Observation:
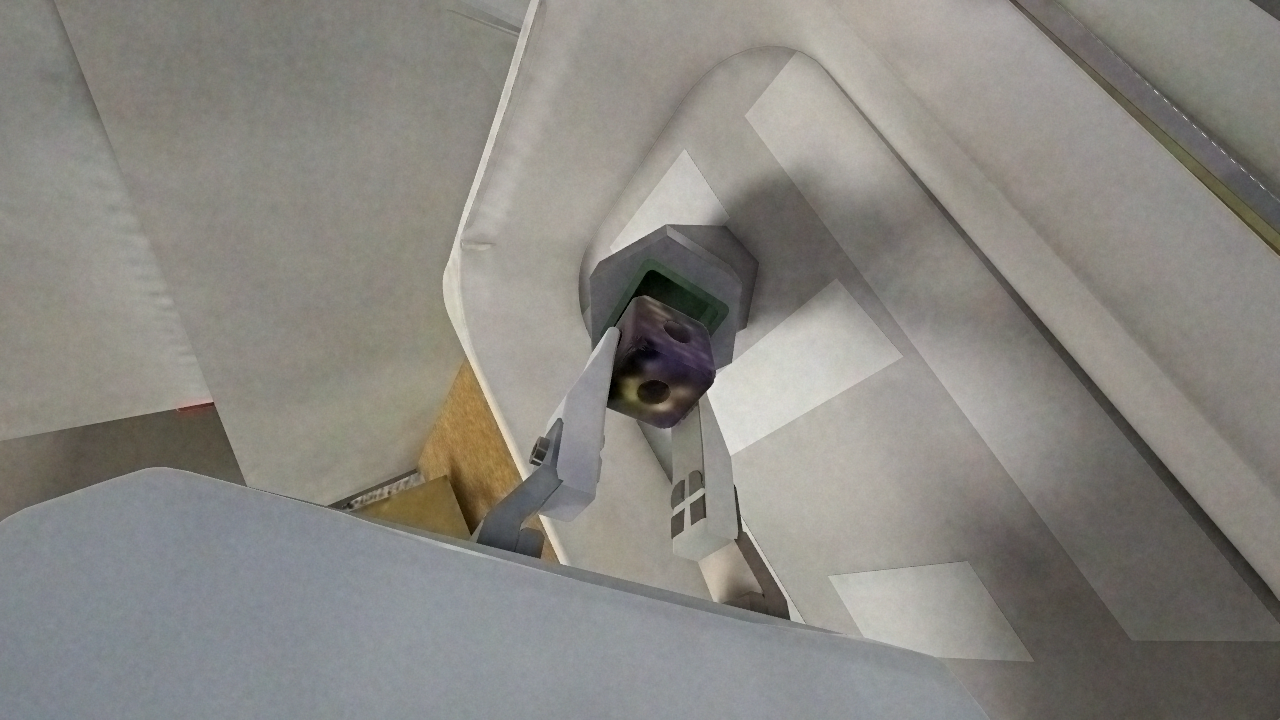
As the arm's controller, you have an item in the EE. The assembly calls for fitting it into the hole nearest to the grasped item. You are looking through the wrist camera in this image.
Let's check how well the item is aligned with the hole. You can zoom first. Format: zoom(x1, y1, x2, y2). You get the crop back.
zoom(530, 230, 740, 440)
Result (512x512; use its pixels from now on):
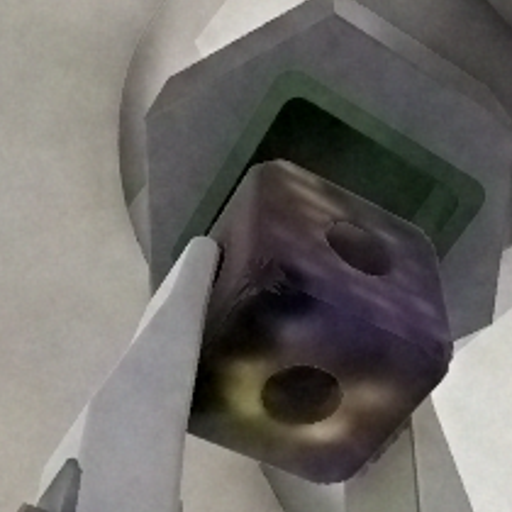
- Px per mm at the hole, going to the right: 5.3
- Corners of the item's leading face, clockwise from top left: (263, 144), (436, 231), (332, 359), (173, 288)
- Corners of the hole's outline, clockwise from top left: (292, 89), (466, 196), (353, 349), (189, 256)
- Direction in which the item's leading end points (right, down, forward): [0.02, -0.63, 0.78]
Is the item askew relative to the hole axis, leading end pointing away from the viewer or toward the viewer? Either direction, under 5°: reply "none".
Toward
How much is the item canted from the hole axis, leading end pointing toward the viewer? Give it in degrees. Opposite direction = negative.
13
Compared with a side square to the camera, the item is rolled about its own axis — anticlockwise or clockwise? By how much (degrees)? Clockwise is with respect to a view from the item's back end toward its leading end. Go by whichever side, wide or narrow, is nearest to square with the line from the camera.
31° clockwise
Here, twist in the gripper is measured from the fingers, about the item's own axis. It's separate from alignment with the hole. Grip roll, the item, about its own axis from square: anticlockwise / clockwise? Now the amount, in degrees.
1° anticlockwise
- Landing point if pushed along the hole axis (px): (302, 225)
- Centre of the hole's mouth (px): (324, 227)
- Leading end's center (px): (301, 260)
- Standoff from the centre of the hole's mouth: 17 mm
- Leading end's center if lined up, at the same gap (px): (325, 262)
